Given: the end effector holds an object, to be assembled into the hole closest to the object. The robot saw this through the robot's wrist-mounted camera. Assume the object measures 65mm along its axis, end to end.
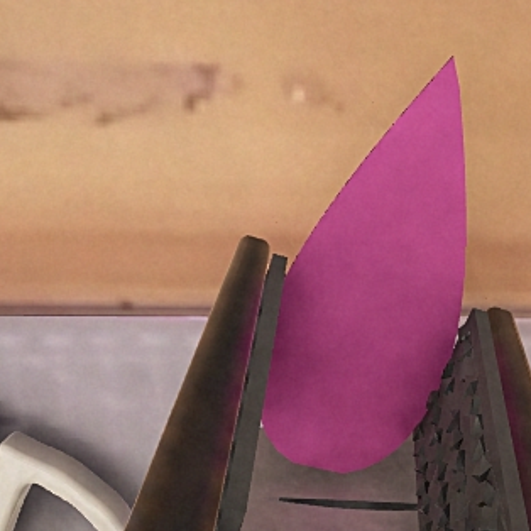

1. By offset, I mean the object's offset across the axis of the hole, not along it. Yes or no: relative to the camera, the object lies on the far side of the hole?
Yes
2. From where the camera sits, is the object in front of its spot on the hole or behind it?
behind
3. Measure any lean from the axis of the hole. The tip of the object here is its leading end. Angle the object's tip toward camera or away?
toward
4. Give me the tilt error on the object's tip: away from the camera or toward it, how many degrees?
Away from the camera, 3°
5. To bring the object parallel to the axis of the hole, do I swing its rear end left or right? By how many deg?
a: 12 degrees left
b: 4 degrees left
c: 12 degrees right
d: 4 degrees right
a
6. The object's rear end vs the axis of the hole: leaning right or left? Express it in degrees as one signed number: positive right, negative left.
12
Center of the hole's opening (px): (367, 505)
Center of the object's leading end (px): (317, 467)
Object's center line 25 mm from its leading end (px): (360, 339)
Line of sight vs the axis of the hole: 49 degrees
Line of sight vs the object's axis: 49 degrees
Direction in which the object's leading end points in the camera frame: [-0.28, 0.75, 0.60]
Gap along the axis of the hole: 3 mm
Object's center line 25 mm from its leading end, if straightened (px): (322, 328)
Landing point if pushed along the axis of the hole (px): (317, 479)
